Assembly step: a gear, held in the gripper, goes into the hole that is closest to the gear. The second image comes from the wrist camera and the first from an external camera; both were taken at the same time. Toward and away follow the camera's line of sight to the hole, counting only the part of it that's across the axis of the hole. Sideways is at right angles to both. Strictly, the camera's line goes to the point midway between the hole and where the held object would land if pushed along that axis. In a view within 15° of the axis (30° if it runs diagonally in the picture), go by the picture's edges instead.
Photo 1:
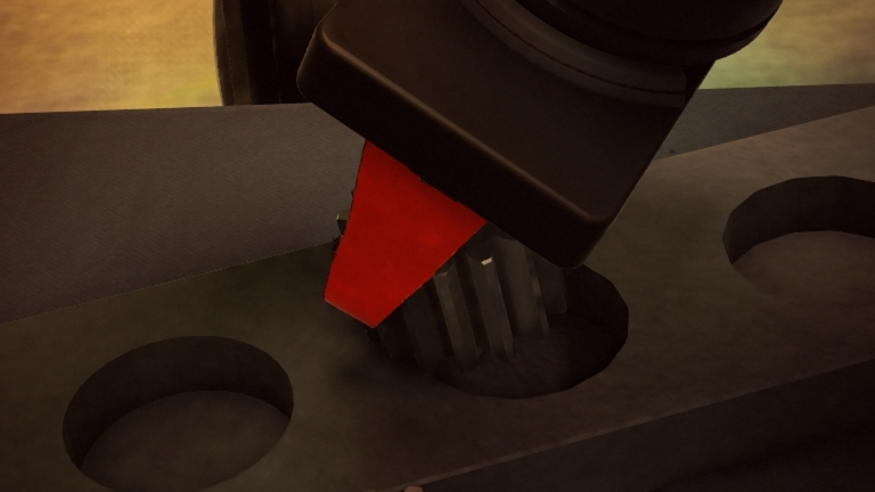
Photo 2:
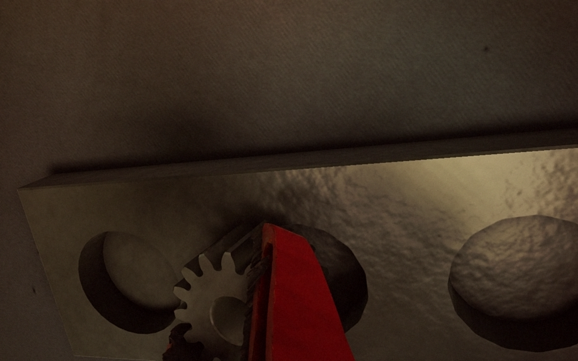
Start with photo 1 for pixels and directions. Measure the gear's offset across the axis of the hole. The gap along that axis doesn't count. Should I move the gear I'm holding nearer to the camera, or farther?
I should move it nearer.
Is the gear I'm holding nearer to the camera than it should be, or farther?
It's farther than it should be.
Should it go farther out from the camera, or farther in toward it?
Farther in toward the camera, 2 mm.
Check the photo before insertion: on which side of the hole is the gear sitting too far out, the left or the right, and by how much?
The left, 9 mm
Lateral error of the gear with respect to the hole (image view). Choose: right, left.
Left
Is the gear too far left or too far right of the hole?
left
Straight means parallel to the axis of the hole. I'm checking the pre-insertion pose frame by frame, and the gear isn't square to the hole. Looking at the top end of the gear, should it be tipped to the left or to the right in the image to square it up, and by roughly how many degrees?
To the right, about 7°
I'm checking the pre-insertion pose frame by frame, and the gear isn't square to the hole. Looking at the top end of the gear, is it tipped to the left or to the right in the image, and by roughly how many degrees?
To the left, about 7°
